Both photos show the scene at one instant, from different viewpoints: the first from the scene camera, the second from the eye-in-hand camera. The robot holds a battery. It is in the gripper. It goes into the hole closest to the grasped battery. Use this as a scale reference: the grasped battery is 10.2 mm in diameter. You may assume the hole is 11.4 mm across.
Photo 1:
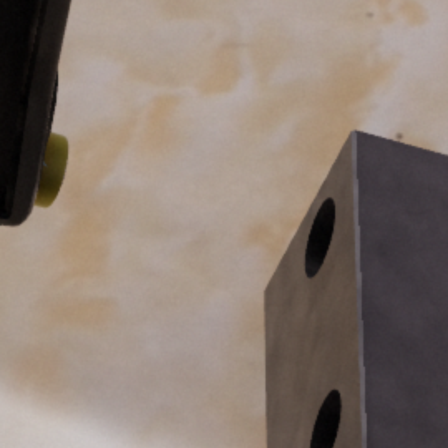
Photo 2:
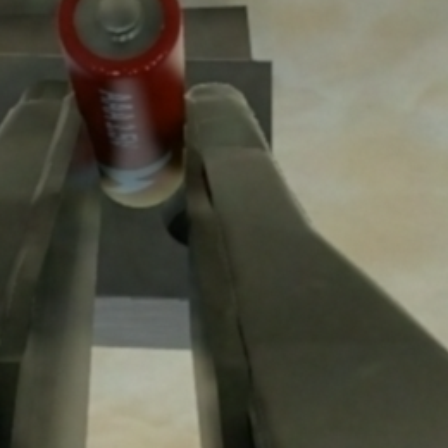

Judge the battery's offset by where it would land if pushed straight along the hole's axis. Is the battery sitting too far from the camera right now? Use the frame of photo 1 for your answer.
No

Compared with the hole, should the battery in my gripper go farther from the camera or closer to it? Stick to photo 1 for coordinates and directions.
It should go farther from the camera.

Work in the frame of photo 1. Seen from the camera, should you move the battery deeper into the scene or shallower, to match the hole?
Deeper

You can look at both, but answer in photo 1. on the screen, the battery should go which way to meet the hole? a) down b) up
b
